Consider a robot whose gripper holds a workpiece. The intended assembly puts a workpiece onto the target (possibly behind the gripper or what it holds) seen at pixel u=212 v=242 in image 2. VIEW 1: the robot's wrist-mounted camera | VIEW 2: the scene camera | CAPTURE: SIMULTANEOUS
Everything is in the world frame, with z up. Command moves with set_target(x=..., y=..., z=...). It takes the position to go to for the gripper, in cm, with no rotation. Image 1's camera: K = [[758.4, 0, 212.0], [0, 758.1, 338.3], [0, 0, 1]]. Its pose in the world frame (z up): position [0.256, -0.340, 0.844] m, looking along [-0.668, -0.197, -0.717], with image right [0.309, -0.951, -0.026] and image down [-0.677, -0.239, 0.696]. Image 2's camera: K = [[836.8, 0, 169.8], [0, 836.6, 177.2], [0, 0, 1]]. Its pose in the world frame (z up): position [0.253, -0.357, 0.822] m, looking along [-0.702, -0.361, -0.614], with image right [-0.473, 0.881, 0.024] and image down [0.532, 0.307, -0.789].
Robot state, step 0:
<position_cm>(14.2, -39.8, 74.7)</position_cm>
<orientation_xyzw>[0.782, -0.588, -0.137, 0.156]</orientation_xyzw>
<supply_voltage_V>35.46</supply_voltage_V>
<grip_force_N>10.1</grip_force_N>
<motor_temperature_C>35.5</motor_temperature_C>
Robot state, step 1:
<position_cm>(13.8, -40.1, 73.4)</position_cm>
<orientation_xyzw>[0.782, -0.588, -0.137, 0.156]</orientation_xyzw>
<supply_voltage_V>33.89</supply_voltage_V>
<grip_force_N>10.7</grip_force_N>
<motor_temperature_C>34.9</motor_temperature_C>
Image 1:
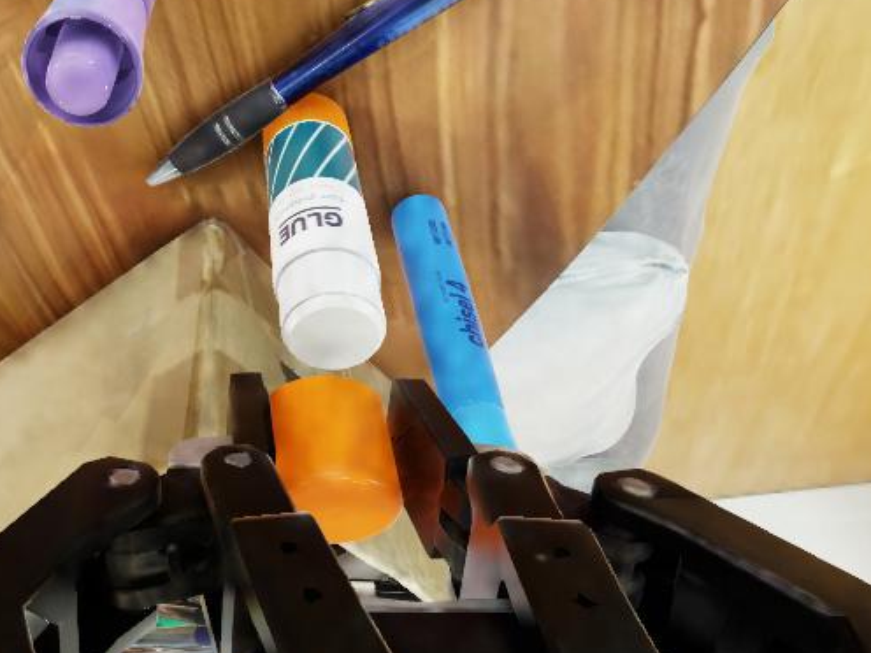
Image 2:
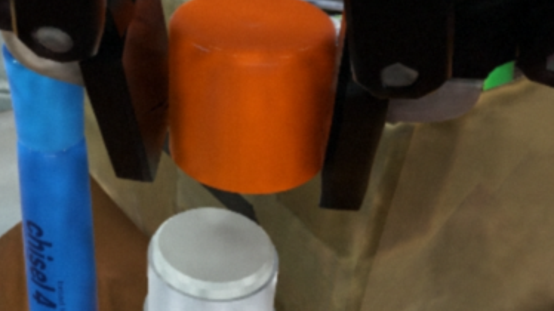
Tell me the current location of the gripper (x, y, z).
(13.8, -40.1, 73.4)

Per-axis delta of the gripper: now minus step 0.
(-0.4, -0.3, -1.3)
